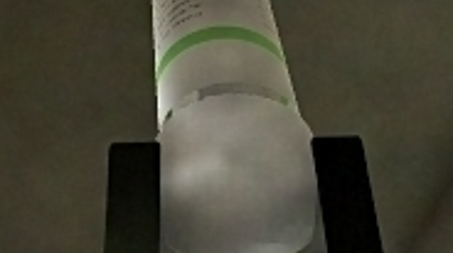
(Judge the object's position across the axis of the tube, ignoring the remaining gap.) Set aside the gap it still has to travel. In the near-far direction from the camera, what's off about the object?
It's too near the camera.
